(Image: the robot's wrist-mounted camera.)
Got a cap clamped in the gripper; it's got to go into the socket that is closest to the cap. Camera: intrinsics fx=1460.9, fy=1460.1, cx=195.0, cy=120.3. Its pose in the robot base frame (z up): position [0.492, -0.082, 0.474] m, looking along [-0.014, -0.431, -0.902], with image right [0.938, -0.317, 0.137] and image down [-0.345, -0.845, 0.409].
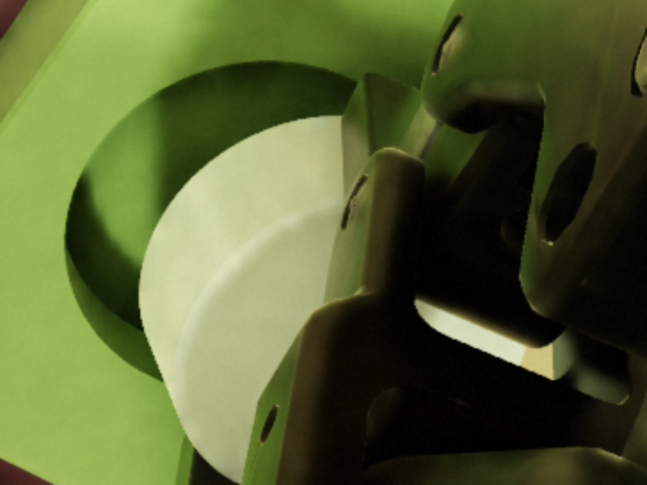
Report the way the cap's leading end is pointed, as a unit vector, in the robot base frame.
[-0.09, 0.08, -0.99]

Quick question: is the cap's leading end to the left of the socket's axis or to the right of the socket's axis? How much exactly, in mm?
5 mm right

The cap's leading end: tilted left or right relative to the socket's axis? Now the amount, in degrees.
5 degrees left

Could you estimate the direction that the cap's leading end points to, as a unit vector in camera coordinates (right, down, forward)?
[-0.25, -0.44, 0.86]

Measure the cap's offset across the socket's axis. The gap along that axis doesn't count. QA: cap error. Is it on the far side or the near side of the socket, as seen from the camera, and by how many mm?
Far side, 6 mm

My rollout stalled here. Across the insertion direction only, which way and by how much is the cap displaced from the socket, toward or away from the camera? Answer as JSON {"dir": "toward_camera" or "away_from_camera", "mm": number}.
{"dir": "away_from_camera", "mm": 6}

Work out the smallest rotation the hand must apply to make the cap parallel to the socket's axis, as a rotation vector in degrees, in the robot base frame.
[-5, -5, 0]

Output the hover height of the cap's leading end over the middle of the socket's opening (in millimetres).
3

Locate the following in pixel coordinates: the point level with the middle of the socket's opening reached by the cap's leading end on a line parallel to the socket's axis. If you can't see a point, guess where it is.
(304, 259)

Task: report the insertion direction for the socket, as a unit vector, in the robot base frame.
[0.00, 0.00, -1.00]

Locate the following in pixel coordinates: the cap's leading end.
(309, 271)

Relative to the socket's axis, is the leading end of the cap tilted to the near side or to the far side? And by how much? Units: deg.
5 degrees to the near side

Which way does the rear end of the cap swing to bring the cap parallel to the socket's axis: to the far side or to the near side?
near side

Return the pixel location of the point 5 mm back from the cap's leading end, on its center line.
(321, 292)

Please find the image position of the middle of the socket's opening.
(254, 236)
